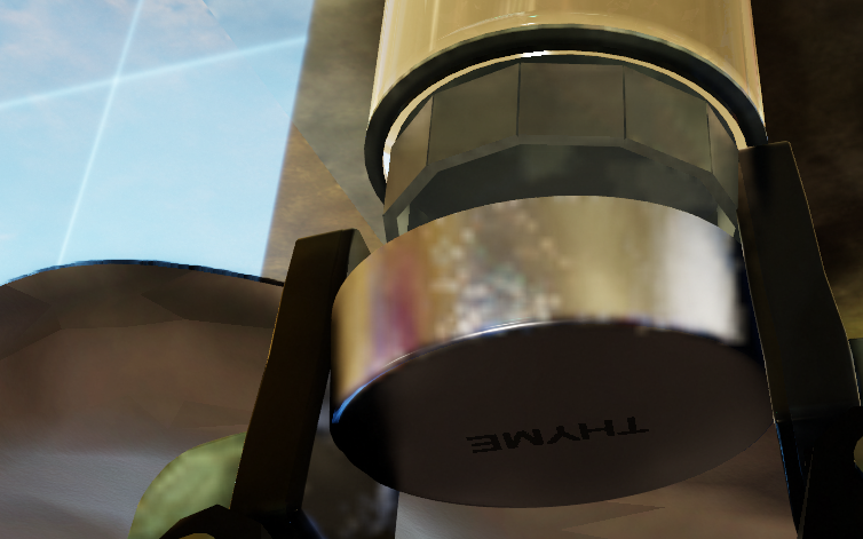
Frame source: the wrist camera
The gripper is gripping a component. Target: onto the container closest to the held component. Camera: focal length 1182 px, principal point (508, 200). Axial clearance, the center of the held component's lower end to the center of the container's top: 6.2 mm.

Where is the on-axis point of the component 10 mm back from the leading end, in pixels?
(555, 406)

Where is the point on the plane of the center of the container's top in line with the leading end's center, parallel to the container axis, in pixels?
(547, 264)

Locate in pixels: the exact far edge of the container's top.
(561, 338)

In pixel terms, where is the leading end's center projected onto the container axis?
(563, 299)

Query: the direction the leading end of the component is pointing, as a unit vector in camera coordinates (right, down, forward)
[-0.07, -0.82, 0.56]

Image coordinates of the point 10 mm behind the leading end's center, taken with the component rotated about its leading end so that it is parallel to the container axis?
(544, 405)

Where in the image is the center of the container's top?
(563, 248)

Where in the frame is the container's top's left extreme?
(382, 245)

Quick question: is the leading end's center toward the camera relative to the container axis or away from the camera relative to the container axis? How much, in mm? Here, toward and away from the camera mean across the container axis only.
Away, 3.2 mm

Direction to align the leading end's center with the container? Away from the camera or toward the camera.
Toward

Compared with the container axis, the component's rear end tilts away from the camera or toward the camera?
Away

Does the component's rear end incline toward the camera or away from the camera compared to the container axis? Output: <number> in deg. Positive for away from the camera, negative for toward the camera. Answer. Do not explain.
+2

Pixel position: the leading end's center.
(546, 315)

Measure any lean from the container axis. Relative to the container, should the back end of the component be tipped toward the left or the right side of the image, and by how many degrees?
Toward the left side, 6 degrees

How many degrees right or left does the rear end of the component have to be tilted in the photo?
6° left.
